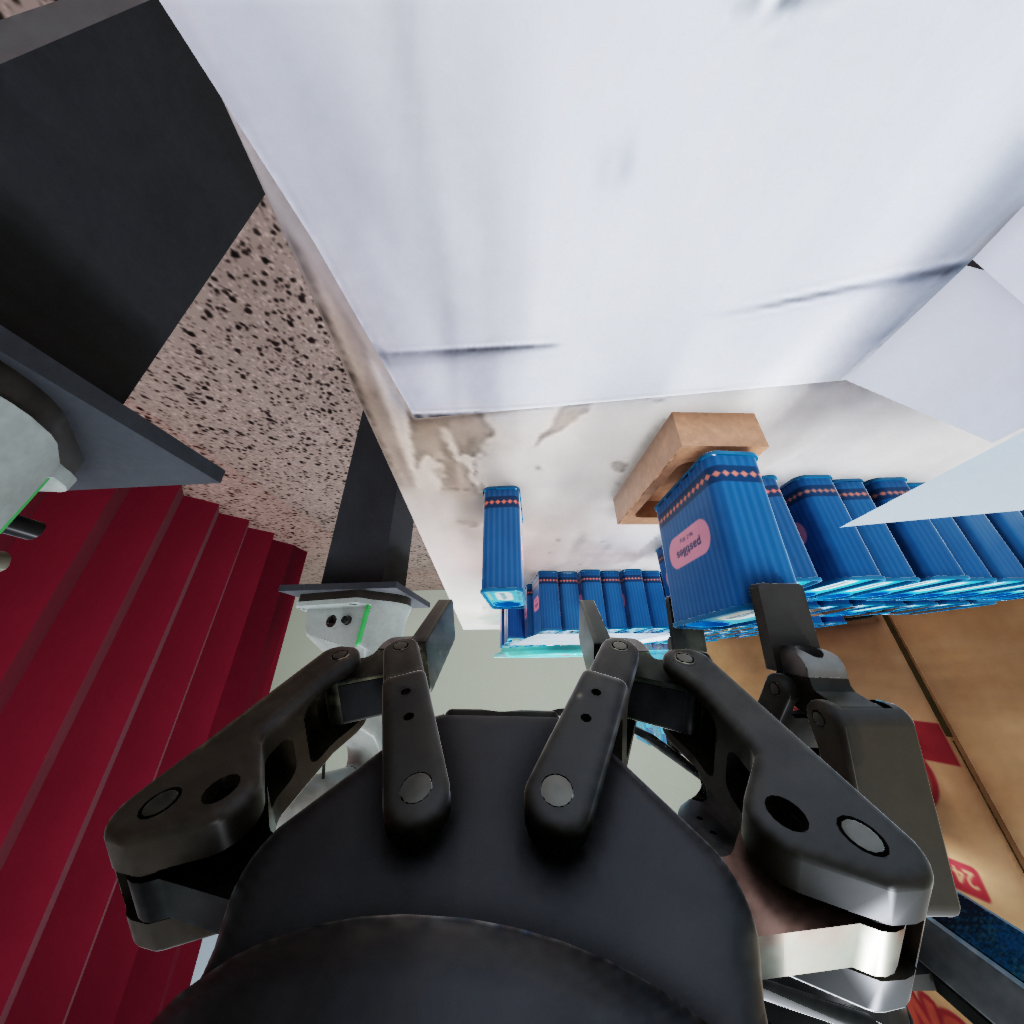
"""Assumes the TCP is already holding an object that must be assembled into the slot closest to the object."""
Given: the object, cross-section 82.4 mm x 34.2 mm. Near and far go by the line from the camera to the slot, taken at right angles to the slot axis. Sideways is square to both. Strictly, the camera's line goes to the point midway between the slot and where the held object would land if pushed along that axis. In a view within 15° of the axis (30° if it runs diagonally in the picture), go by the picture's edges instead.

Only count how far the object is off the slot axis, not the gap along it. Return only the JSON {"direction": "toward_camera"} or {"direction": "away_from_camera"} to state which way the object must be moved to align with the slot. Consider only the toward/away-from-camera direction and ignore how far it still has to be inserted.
{"direction": "away_from_camera"}
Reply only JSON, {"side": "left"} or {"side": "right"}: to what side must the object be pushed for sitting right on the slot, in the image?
{"side": "left"}
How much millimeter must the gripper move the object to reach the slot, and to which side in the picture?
14.4 mm to the left
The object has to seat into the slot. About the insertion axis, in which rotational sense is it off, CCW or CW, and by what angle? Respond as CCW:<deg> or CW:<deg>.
CCW:1.8
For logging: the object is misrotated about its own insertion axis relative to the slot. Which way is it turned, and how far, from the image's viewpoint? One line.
counterclockwise 1.8 degrees
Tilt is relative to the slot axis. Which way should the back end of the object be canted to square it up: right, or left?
It should be canted right.
